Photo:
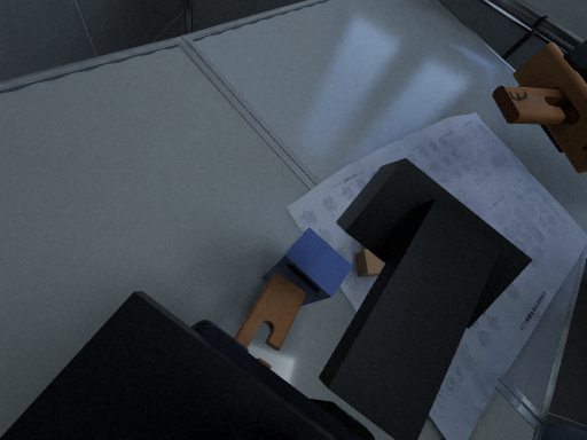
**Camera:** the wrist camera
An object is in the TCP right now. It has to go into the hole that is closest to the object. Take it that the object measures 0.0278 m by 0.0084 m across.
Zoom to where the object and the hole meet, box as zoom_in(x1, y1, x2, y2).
zoom_in(200, 240, 330, 370)
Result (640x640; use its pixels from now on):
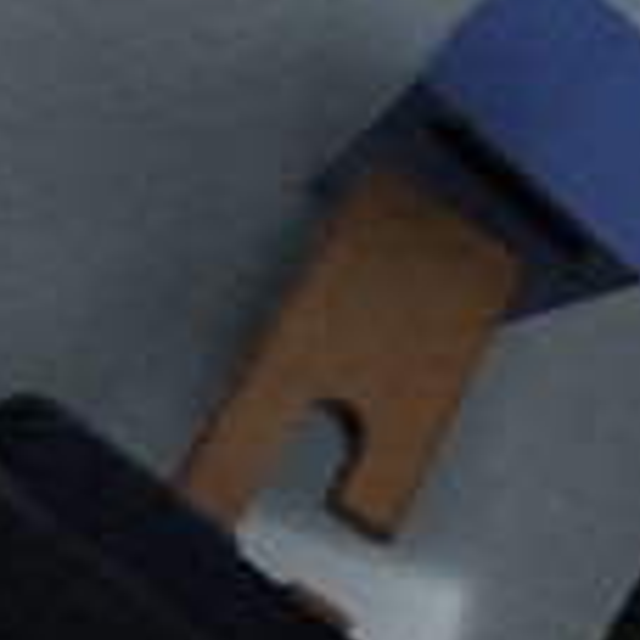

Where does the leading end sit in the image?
(441,222)

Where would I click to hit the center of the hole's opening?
(509,189)

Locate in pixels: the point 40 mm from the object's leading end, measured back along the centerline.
(301,476)

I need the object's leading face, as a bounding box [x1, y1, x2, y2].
[360, 163, 522, 279]

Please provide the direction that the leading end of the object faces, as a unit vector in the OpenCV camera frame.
[0.43, -0.64, 0.63]

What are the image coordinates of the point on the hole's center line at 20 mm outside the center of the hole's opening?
(425,300)

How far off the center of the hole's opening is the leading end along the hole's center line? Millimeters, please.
7.9 mm

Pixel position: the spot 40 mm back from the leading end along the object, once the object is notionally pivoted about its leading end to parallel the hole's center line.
(257,456)

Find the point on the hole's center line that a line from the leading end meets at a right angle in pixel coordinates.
(477,232)

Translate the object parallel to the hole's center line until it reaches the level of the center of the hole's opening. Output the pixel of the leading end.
(473,181)

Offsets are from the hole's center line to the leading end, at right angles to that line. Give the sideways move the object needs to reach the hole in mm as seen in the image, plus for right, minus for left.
+4.9 mm

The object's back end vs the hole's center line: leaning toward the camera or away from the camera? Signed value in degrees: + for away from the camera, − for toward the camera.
-9

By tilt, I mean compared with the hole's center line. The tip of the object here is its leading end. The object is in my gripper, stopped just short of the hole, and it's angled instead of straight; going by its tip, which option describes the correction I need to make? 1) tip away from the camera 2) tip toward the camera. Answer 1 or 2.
2

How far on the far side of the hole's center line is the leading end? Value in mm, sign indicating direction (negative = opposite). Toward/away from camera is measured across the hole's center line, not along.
6.6

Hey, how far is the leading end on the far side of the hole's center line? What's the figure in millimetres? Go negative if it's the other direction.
6.6

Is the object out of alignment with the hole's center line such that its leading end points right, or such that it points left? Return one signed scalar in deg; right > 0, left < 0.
-9

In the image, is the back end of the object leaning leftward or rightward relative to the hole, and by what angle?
Rightward, 9°
